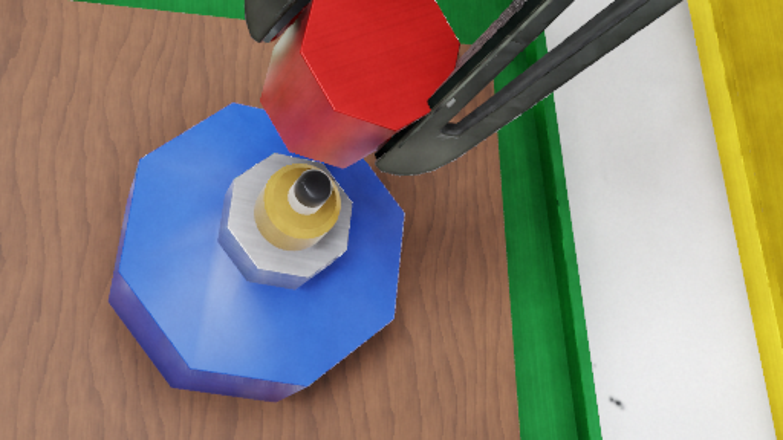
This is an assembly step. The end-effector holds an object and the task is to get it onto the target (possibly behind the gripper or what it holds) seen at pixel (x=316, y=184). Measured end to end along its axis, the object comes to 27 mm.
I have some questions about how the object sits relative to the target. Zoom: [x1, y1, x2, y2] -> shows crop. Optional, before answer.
[240, 0, 490, 250]
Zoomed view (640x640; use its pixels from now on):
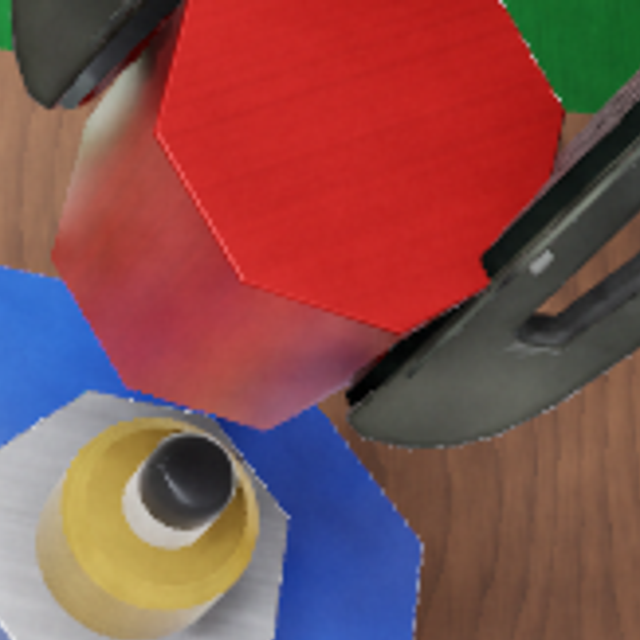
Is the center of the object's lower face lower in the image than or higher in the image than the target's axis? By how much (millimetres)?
higher, 8.8 mm
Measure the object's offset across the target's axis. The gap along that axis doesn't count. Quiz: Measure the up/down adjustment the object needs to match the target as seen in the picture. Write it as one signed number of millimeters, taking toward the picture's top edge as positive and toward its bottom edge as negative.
-8.8 mm
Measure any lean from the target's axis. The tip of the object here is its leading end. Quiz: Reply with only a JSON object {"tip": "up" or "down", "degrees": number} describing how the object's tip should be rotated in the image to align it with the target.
{"tip": "down", "degrees": 6}
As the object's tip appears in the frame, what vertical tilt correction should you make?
Tip tilted down
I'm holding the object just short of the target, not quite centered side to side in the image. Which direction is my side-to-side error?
Leftward.
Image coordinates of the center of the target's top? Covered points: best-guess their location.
(195, 471)
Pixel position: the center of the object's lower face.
(235, 246)
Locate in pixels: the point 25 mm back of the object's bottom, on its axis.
(355, 131)
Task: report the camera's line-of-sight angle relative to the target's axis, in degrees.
23 degrees
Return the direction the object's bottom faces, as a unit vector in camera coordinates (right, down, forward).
[-0.34, 0.16, 0.93]
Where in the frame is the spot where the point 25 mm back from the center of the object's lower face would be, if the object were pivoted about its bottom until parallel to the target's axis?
(347, 88)
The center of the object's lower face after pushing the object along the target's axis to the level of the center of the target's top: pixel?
(157, 357)
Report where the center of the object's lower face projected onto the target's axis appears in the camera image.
(278, 372)
